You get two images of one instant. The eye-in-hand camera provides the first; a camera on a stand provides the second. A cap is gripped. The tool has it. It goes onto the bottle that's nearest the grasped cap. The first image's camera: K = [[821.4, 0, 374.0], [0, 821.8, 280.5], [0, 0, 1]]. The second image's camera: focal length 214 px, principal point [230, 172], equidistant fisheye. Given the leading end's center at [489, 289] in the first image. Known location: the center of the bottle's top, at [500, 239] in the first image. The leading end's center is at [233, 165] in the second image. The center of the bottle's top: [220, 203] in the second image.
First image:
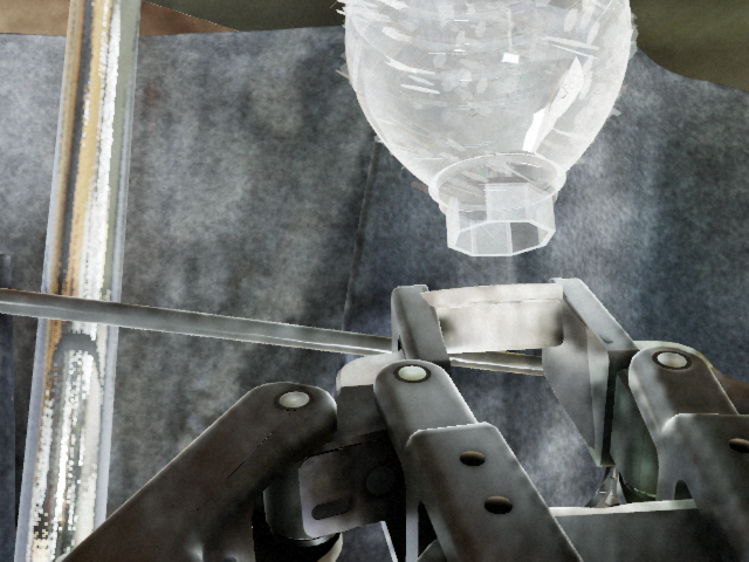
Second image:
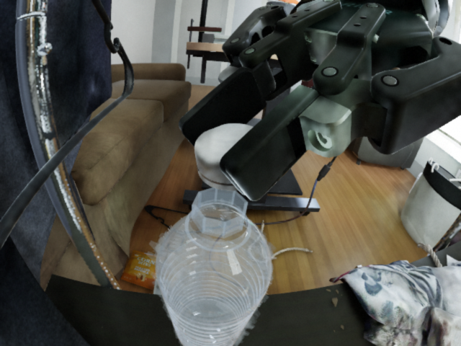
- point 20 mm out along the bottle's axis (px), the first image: [508, 329]
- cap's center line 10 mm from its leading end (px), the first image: [492, 340]
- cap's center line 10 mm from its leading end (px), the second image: [231, 144]
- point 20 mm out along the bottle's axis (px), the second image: [225, 160]
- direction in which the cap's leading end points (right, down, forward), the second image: [0.06, 0.74, 0.67]
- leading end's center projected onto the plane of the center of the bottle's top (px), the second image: [229, 192]
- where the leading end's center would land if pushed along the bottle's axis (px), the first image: [484, 226]
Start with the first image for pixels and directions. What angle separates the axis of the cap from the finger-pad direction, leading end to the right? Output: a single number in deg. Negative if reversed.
-1
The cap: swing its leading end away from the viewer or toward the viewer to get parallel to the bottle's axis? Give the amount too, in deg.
away, 14°
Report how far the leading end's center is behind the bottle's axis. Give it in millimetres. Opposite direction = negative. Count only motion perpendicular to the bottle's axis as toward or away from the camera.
-8.4
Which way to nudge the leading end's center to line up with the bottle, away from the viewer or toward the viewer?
away
